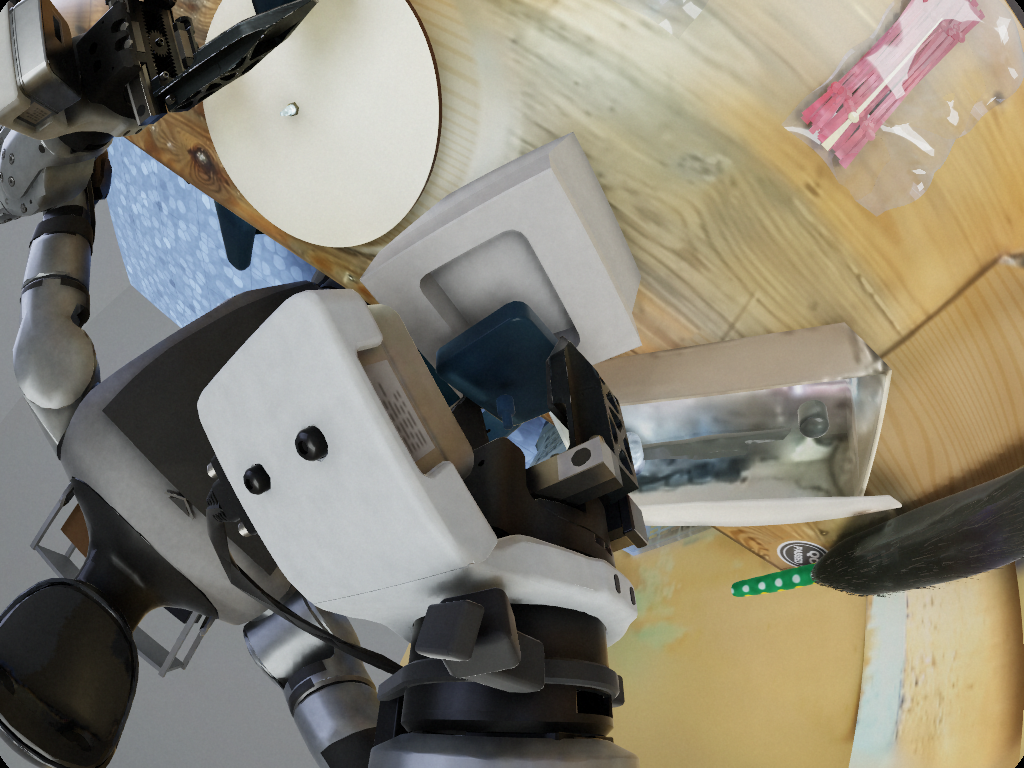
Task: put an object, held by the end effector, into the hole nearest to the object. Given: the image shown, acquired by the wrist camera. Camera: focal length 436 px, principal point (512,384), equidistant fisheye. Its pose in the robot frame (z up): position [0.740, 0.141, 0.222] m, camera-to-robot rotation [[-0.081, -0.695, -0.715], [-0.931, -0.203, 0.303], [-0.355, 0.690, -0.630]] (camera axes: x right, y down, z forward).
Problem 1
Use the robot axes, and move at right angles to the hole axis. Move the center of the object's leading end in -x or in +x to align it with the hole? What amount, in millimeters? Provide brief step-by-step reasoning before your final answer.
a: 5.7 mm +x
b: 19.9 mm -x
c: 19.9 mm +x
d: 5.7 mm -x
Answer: Move right ≈ -7.0 mm, along [-0.15, -0.94, -0.30]
Move away from the camera ≈ -19.0 mm, along [-0.99, 0.12, 0.12]
x: -7.0 × -0.15 + -19.0 × -0.99 = 19.9 mm
=> c
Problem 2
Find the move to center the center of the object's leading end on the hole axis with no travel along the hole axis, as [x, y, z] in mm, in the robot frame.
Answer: [19.8, 4.3, -0.2]
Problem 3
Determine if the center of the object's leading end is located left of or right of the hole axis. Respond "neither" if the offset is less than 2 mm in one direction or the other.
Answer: Right
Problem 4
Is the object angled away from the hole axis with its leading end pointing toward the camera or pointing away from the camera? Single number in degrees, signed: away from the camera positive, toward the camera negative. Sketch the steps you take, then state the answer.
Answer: Leading end at (515,363)
30 mm back along its center line: (524,418)
If it were straight, that would be at (512,412)
The difference has a component of 6.0 px away from the camera
At about 1.78 px/mm, that's 6.0 / 1.78 = 3.4 mm
Its tail end leans asin(3.4 / 30) = 7° that way, so its leading end points toward the camera
=> -7
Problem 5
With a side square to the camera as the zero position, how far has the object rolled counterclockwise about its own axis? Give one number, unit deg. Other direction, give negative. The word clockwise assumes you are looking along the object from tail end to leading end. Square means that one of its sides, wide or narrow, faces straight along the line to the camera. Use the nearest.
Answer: 29
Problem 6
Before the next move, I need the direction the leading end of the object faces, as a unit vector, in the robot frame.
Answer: [0.06, 0.46, -0.89]
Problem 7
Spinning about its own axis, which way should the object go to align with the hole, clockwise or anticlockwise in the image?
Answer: It should go clockwise.
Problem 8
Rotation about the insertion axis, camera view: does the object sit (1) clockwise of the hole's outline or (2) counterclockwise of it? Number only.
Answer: 2
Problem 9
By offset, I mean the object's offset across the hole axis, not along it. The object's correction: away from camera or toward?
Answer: Toward the camera.
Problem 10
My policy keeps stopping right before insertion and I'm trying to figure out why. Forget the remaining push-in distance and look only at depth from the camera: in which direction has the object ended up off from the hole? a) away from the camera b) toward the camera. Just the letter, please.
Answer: a
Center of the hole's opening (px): (504,312)
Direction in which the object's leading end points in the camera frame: [-0.11, -0.75, 0.66]
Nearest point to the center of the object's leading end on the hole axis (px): (502,326)
